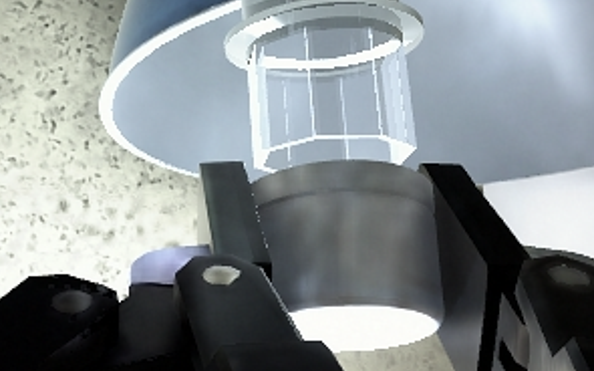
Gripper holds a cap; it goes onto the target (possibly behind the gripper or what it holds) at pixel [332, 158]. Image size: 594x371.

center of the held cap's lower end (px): (333, 197)
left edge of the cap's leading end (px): (236, 204)
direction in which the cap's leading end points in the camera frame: [0.00, -0.87, 0.49]
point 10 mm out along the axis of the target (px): (338, 219)
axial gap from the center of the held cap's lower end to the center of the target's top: 5.6 mm
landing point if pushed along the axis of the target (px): (330, 163)
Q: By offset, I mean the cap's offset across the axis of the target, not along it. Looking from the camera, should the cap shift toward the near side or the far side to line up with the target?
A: Near side
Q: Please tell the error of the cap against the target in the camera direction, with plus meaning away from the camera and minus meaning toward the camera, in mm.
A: +3.4 mm
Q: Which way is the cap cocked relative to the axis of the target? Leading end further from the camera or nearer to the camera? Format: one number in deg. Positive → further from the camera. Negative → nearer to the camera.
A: 8.7
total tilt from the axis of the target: 8.7°
